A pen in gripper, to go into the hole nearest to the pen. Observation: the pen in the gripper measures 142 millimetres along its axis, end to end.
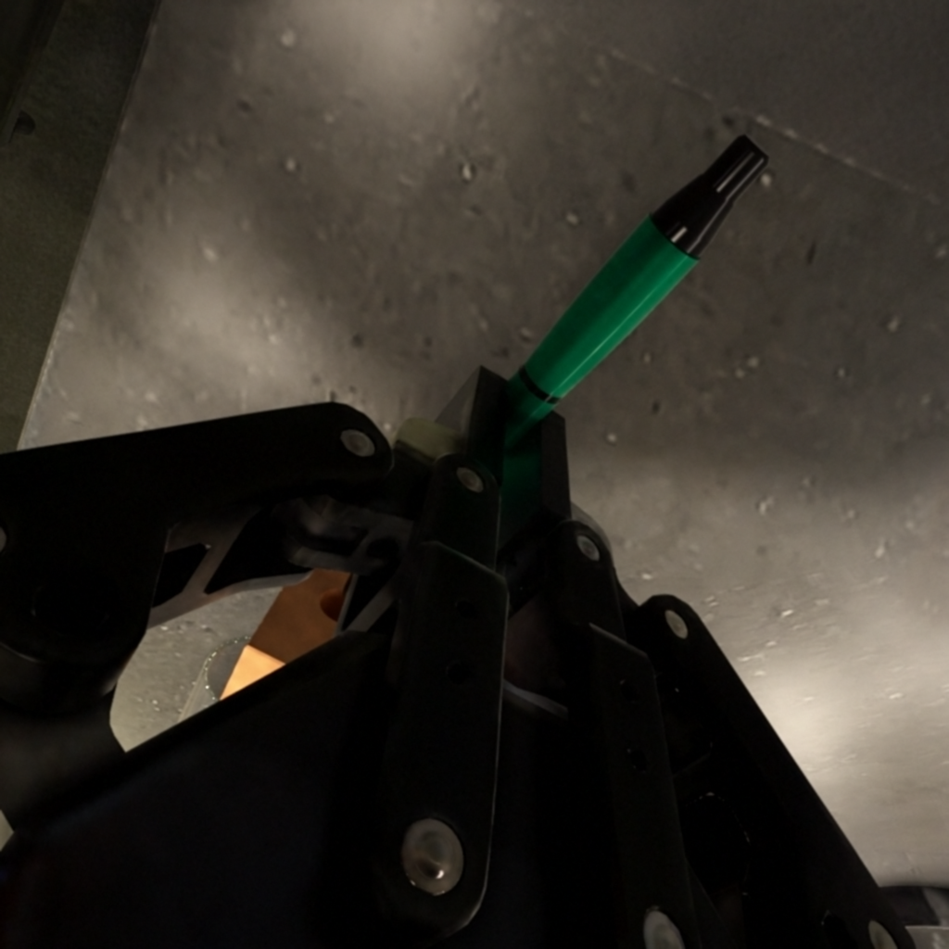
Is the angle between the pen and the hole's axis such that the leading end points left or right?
Left
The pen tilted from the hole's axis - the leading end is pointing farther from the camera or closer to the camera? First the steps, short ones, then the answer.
Leading end at [347, 594]
50 mm back along its center line: [443, 489]
If it were straight, that would be at [421, 469]
The difference has a component of 5.1 px closer to the camera
At about 2.6 px/mm, that's 5.1 / 2.6 = 2.0 mm
Its back end leans asin(2.0 / 50) = 2° that way, so its leading end points farther from the camera
=> Farther
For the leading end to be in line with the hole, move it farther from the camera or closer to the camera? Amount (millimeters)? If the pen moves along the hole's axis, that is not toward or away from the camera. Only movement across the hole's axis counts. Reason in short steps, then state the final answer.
Leading end at [347, 594], hole at [338, 605]
Gap along the axis ≈ 2.5 mm
Pushed straight in, it lands at [344, 599]
Its miss has a component of 8.1 px farther from the camera
Scale that way ≈ 2.85 px/mm
Offset = 8.1 / 2.85 = 2.8 mm
=> Closer, 2.8 mm
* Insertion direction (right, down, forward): [-0.45, 0.69, 0.57]
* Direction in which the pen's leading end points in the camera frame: [-0.55, 0.59, 0.59]
